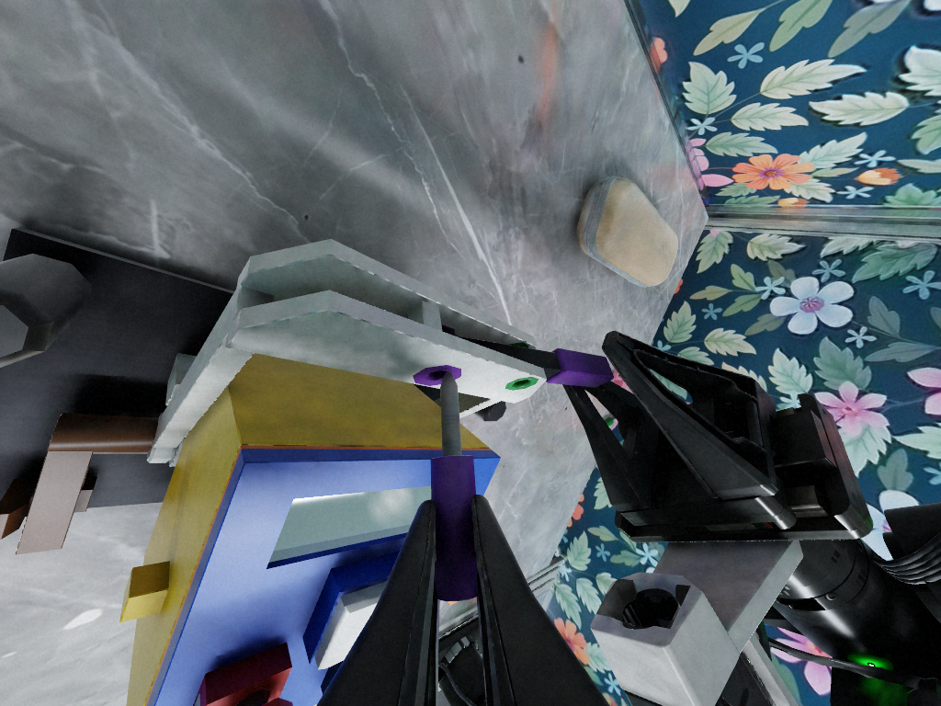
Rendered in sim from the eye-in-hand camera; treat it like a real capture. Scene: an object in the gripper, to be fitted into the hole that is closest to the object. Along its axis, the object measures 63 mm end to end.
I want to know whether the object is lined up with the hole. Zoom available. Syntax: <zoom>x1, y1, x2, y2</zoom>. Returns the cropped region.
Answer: <zoom>370, 340, 520, 490</zoom>
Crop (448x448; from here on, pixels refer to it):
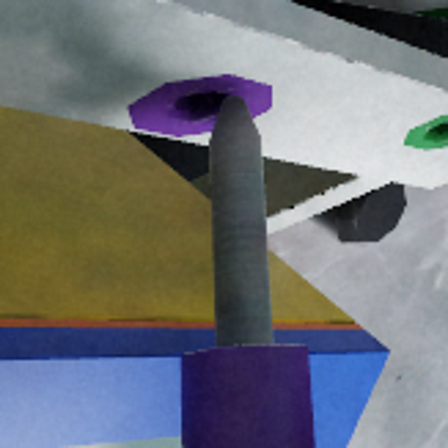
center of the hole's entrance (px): x=202, y=107
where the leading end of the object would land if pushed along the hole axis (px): x=232, y=89

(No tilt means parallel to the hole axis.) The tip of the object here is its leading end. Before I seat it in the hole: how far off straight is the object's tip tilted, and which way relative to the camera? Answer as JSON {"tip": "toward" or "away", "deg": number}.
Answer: {"tip": "toward", "deg": 2.5}

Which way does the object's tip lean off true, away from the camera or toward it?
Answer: Toward

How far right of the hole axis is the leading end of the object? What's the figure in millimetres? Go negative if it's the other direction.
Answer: 3.8

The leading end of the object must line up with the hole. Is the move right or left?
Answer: left
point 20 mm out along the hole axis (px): x=224, y=272
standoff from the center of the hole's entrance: 1.1 mm

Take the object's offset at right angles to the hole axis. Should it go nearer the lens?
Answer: No

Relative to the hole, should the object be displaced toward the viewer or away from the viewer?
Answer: Away from the viewer

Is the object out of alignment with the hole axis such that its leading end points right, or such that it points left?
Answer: right

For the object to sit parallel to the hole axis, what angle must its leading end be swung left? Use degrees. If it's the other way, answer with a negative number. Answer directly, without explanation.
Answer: 5.6
